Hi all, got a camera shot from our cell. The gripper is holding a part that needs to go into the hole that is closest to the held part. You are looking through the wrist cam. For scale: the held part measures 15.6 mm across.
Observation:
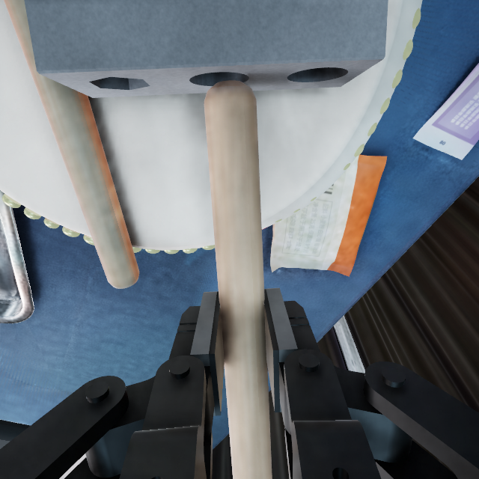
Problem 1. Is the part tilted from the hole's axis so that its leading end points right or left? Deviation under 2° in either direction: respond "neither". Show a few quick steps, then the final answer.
Leading end at [229, 83]
50 mm back along its center line: [238, 246]
If it were straight, that would be at [237, 247]
The difference has a component of 1.6 px right
At about 3.02 px/mm, that's 1.6 / 3.02 = 0.5 mm
Its rear end leans asin(0.5 / 50) = 1° that way, so its leading end points left
Final answer: neither
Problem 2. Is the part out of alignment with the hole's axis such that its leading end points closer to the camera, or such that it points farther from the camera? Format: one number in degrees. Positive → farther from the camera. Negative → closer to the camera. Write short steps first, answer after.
Leading end at [229, 83]
50 mm back along its center line: [238, 246]
If it were straight, that would be at [237, 247]
The difference has a component of 0.1 px farther from the camera
At about 0.78 px/mm, that's 0.1 / 0.78 = 0.1 mm
Its rear end leans asin(0.1 / 50) = 0° that way
Final answer: 0
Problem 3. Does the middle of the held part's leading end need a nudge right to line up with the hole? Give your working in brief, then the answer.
Leading end at [229, 83], hole at [219, 79]
Gap along the axis ≈ 1.2 mm
Pushed straight in, it lands at [228, 79]
Its miss has a component of 9.4 px right
Scale that way ≈ 3.4 px/mm
Offset = 9.4 / 3.4 = 2.8 mm
Final answer: no
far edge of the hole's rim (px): [220, 86]
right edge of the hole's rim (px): [249, 78]
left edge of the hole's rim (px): [189, 81]
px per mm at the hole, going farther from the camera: 0.8
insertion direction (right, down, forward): [-0.05, -0.97, -0.24]
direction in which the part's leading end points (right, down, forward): [-0.06, -0.97, -0.24]
